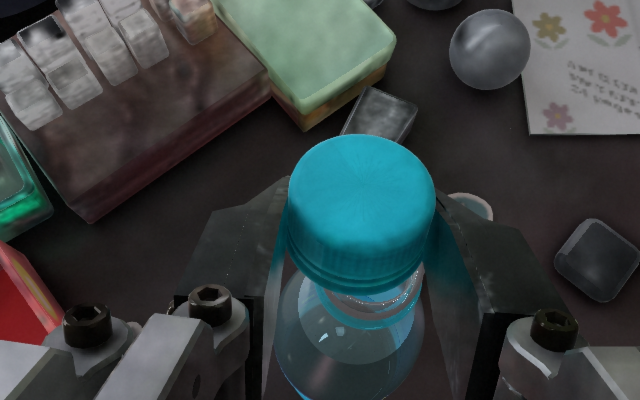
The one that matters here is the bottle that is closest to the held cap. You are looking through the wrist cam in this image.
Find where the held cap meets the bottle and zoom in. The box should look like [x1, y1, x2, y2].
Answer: [210, 100, 460, 350]
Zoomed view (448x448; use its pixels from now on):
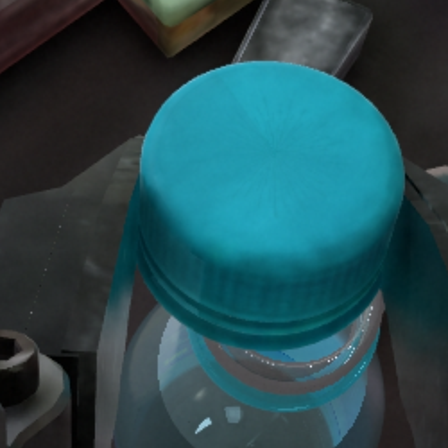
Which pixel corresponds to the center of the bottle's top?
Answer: (292, 286)
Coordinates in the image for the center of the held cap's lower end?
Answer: (260, 235)
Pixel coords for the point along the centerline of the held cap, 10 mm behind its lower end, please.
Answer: (268, 190)
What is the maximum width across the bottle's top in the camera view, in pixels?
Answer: 179
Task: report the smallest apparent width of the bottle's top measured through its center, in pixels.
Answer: 169
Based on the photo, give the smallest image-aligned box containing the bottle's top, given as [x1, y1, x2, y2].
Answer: [206, 204, 380, 375]
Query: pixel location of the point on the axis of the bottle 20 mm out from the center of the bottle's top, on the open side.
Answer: (309, 243)
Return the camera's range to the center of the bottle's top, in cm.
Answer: 13.8 cm
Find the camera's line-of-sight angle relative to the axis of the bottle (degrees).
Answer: 15.9
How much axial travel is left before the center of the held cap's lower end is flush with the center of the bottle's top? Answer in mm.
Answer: 13.6 mm
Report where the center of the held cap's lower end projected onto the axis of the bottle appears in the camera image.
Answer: (303, 258)
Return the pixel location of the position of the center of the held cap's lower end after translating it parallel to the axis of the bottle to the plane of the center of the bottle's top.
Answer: (253, 265)
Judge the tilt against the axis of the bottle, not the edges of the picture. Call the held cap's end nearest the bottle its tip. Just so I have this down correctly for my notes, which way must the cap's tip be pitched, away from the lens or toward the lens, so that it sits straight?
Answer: Away
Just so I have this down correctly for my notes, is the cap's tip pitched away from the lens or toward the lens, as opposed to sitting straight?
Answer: Toward
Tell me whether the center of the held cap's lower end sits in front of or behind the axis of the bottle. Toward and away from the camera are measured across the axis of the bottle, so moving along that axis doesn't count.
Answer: behind
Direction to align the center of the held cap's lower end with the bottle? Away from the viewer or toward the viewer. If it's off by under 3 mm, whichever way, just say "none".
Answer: none
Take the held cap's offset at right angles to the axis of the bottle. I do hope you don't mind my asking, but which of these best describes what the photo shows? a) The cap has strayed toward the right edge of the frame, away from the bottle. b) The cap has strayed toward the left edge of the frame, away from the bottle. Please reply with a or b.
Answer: b
